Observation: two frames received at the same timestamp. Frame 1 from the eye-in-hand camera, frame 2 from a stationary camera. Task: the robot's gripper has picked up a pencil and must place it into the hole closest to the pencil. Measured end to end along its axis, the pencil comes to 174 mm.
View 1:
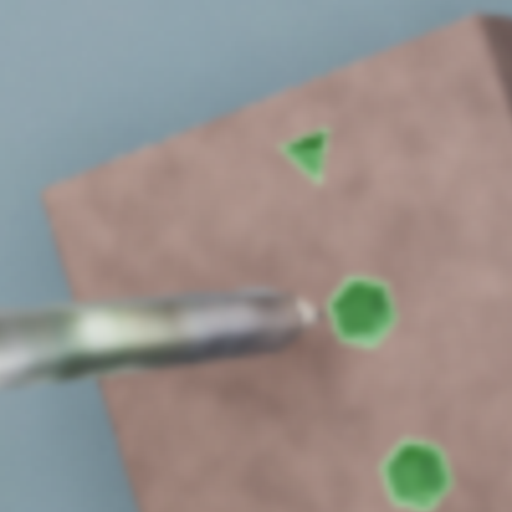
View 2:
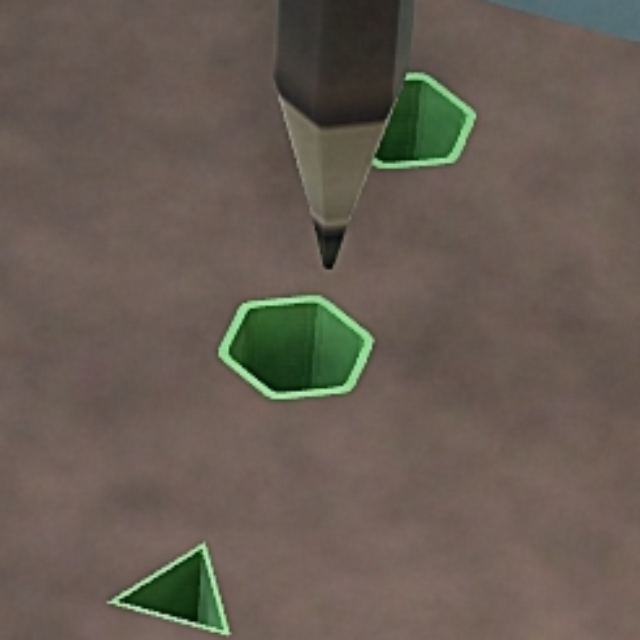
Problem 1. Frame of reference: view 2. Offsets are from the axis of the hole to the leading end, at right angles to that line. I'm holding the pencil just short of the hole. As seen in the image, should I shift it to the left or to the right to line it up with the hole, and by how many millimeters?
To the left, 1.4 mm

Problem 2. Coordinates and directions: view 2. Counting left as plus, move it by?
1.4 mm

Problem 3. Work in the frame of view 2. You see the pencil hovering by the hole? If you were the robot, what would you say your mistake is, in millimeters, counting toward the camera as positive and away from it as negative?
+1.1 mm

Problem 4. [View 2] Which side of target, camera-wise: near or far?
Near.
